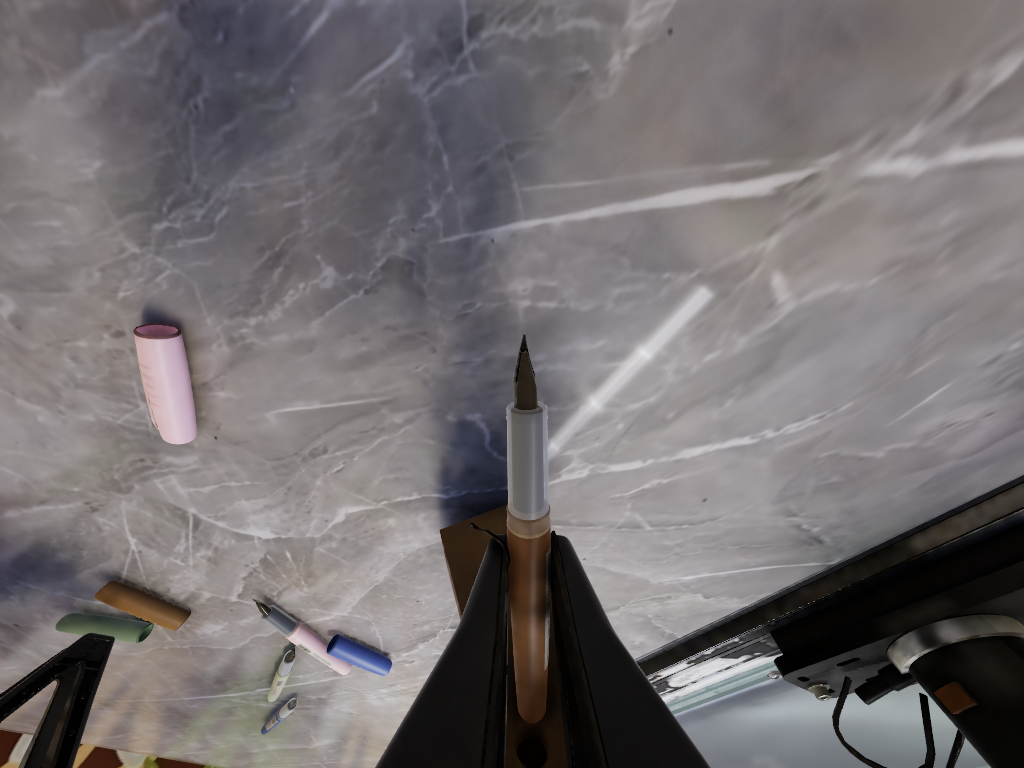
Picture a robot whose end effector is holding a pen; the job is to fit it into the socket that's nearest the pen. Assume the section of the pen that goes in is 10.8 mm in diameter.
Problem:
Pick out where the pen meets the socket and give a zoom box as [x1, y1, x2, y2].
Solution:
[420, 538, 650, 768]
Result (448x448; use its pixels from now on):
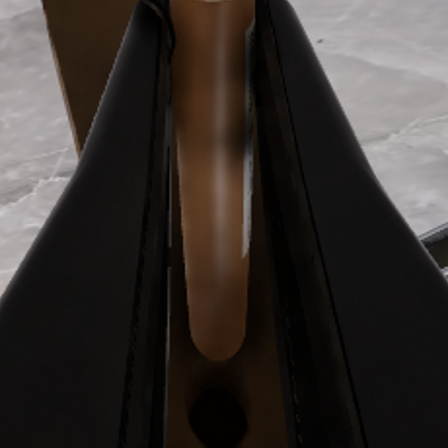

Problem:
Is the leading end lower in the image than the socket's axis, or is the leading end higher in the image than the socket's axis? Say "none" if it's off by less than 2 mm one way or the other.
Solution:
higher

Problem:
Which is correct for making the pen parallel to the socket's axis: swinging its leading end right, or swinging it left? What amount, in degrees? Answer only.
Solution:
0 degrees

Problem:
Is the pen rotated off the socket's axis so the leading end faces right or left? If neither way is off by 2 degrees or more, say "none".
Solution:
none

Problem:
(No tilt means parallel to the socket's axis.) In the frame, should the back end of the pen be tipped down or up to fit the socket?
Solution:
down
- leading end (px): (217, 330)
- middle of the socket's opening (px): (218, 396)
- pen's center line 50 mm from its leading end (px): (214, 112)
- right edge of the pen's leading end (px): (244, 330)
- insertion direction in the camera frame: [0.02, 0.88, 0.48]
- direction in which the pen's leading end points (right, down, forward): [0.03, 0.96, 0.28]

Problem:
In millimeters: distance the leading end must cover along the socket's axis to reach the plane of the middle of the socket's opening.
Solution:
Unclear from nearly end-on: probably 0 to 15 mm. A side view would help.
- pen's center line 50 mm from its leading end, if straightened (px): (221, 192)
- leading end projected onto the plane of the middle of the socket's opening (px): (217, 335)
